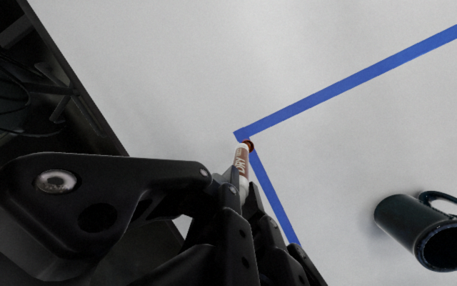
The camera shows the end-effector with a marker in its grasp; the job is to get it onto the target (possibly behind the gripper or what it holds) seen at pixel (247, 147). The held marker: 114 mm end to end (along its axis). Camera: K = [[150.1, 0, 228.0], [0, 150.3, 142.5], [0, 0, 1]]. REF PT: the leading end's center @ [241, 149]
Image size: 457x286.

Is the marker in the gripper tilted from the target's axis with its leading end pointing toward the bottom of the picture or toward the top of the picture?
up
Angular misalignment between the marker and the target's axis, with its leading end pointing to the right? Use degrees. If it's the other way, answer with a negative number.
4
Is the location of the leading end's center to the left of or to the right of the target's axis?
left
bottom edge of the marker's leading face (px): [241, 155]
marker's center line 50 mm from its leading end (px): [240, 166]
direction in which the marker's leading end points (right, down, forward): [0.12, -0.31, 0.94]
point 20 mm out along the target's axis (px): [248, 151]
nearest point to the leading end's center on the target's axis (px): [247, 149]
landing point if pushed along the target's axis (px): [241, 148]
